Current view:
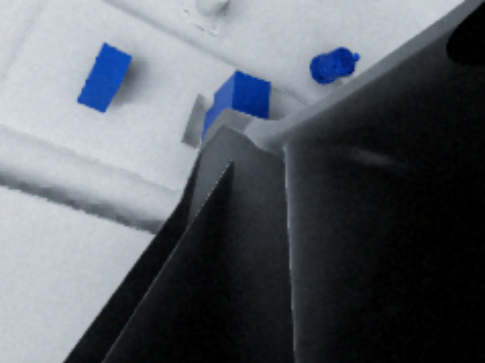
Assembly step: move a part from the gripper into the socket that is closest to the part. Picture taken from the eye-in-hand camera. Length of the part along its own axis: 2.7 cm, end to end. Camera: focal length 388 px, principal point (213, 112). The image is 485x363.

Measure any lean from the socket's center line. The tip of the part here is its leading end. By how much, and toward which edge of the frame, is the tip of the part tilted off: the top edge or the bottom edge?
13° toward the bottom edge

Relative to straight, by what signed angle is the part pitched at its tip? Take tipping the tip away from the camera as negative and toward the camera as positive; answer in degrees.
+4°

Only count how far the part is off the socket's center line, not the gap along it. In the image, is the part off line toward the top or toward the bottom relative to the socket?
Toward the bottom
